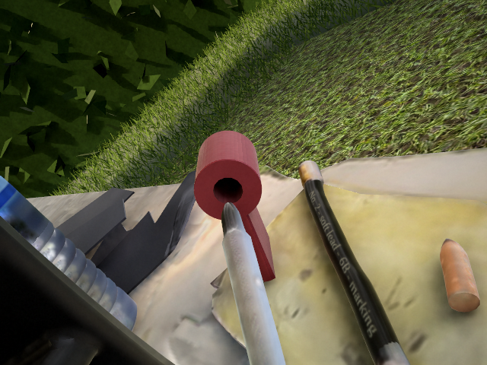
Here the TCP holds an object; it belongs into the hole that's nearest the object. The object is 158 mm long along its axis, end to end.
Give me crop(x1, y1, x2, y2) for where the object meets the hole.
crop(160, 130, 310, 280)
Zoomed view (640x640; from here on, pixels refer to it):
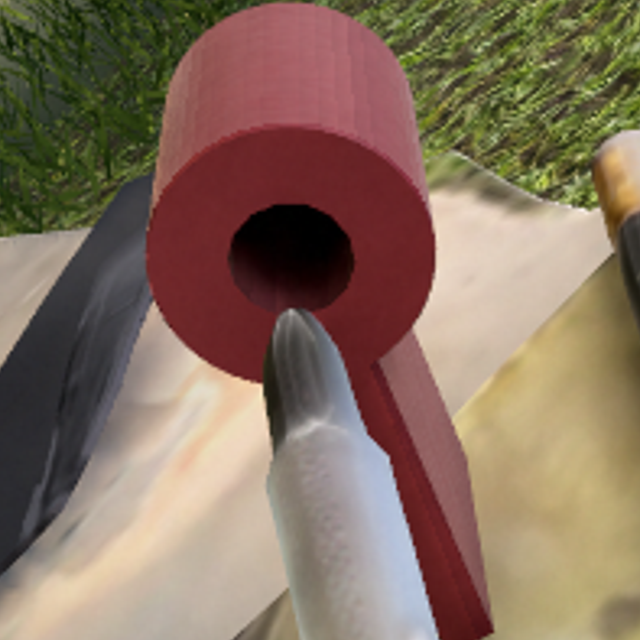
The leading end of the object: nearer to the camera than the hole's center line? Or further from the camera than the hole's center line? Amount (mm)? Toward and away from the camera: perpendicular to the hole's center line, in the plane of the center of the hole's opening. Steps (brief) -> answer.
Leading end at [294, 322], hole at [291, 260]
Gap along the axis ≈ 18.6 mm
Pushed straight in, it lands at [293, 236]
Its miss has a component of 24.5 px nearer to the camera
Scale that way ≈ 9.27 px/mm
Offset = 24.5 / 9.27 = 2.6 mm
Answer: Nearer, 2.6 mm
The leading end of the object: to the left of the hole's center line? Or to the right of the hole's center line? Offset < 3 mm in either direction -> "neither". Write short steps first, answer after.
Leading end at [294, 322], hole at [291, 260]
Gap along the axis ≈ 18.6 mm
Pushed straight in, it lands at [293, 236]
Its miss has a component of 2.5 px to the right
Scale that way ≈ 10.22 px/mm
Offset = 2.5 / 10.22 = 0.2 mm
Answer: neither
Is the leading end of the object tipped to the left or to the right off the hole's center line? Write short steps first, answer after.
Leading end at [294, 322]
30 mm back along its center line: [342, 531]
If it were straight, that would be at [296, 499]
The difference has a component of 45.6 px to the right
At about 13.02 px/mm, that's 45.6 / 13.02 = 3.5 mm
Its tail end leans asin(3.5 / 30) = 7° that way, so its leading end points to the left
Answer: Left
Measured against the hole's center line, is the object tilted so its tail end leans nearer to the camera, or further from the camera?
Further
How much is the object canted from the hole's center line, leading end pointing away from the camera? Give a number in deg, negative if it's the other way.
-6
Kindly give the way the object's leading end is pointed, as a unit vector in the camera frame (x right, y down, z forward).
[-0.15, -0.50, 0.85]
